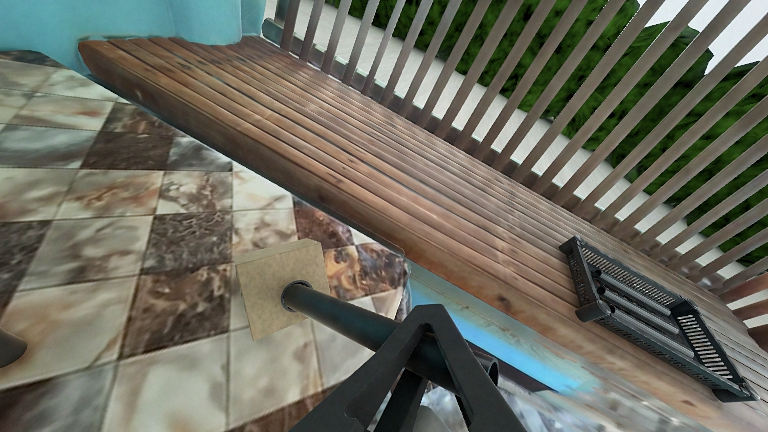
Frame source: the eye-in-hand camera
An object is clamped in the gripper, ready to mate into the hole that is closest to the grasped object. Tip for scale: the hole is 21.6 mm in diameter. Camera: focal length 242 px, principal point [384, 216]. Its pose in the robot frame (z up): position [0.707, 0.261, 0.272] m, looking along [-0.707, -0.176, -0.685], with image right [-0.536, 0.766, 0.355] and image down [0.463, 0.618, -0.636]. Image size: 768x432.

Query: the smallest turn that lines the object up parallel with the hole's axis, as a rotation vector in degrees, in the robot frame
[7, 10, -11]
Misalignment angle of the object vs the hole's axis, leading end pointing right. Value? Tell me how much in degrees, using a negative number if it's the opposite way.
-16
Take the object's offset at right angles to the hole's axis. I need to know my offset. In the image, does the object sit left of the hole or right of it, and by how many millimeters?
Left of it, 3 mm
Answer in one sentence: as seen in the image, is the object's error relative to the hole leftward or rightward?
Its error is leftward.
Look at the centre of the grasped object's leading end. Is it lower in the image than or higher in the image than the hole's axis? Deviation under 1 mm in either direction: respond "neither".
higher
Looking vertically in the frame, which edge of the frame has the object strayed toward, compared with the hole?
The top edge
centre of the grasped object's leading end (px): [294, 295]
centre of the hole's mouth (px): [297, 296]
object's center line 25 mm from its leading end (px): [313, 303]
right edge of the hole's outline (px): [311, 293]
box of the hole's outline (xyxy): [283, 282, 311, 310]
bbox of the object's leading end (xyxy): [283, 283, 305, 307]
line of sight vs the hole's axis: 23°
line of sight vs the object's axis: 34°
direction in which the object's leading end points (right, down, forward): [-0.76, -0.02, 0.65]
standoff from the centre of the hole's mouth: 5 mm
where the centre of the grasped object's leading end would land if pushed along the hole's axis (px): [293, 293]
